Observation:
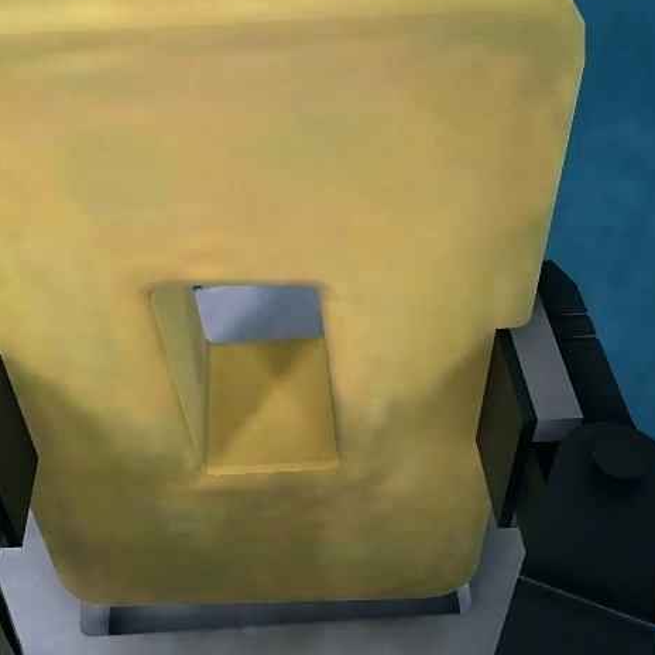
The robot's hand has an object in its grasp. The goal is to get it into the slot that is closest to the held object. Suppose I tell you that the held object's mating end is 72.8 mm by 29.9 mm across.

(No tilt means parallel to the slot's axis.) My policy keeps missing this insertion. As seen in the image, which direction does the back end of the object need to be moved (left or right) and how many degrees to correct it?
Left, 7.9 degrees

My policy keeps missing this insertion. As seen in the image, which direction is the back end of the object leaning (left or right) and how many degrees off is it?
Right, 7.9 degrees

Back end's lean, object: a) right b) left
a

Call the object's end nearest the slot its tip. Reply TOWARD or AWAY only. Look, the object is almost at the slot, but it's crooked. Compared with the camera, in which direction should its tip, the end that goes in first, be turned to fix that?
AWAY

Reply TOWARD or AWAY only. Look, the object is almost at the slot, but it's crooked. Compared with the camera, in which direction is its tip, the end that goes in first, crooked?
TOWARD

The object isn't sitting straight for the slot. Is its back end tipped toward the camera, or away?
Away
